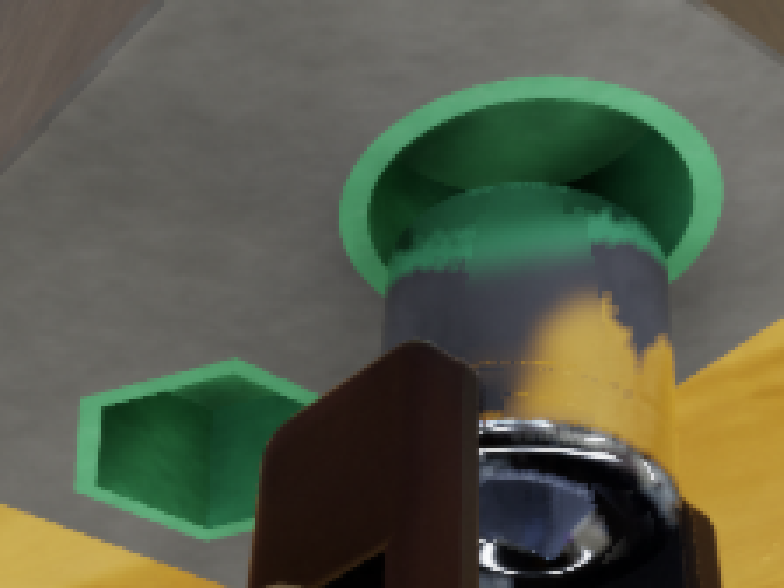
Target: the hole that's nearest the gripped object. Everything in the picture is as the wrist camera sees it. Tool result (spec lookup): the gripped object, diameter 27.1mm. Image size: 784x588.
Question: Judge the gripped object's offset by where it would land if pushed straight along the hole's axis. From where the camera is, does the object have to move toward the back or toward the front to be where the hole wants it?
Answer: front
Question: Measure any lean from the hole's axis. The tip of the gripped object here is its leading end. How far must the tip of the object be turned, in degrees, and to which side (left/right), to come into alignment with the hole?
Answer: 6 degrees, left
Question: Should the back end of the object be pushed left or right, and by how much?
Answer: Right, 6°
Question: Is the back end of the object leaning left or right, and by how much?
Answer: Left, 6°
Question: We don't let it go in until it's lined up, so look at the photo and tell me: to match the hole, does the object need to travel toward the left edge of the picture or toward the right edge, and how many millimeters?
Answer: Toward the right edge, 1.0 mm
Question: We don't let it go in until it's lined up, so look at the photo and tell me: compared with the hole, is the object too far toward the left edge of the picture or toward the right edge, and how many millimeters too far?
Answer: Toward the left edge, 1.0 mm
